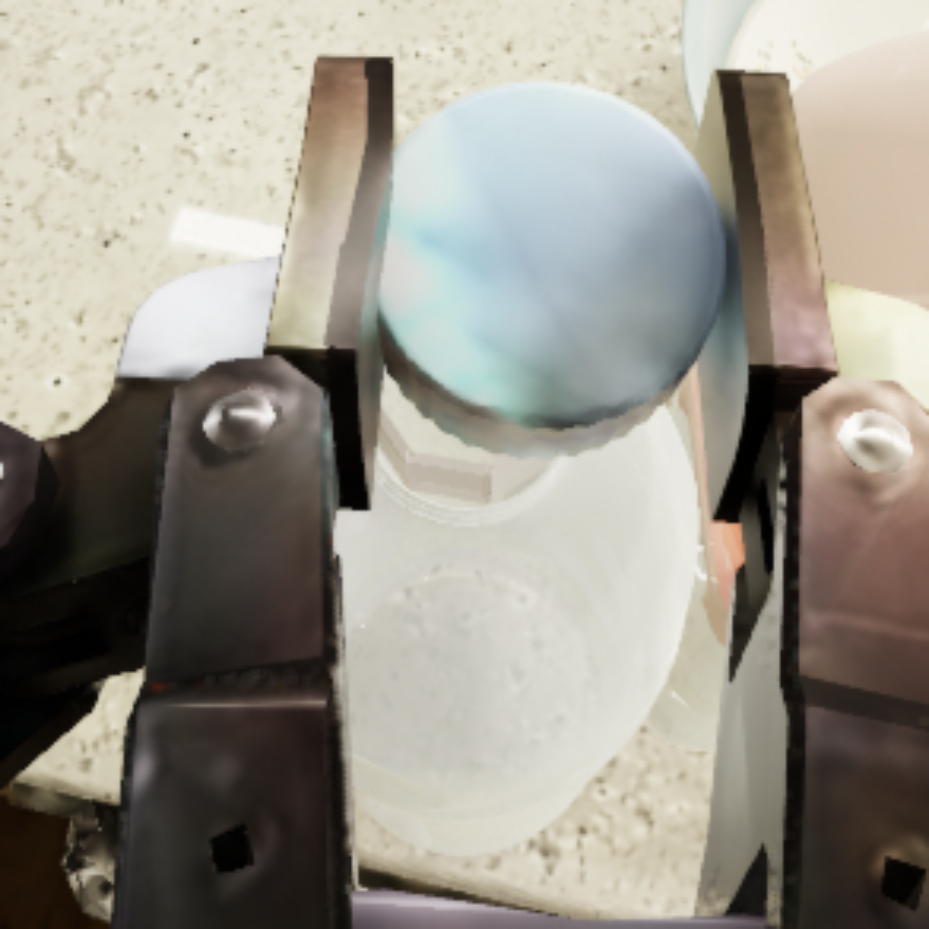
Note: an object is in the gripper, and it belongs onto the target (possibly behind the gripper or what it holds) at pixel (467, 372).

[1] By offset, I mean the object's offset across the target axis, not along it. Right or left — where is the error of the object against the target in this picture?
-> Right

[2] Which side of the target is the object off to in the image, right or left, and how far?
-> Right, 6.7 mm

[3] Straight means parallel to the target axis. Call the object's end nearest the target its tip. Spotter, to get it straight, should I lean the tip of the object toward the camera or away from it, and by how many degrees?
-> Toward the camera, 9°

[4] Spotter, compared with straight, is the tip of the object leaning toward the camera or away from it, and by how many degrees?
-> Away from the camera, 9°

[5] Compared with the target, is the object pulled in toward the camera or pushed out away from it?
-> Pulled in

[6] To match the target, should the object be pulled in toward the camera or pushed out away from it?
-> Pushed out
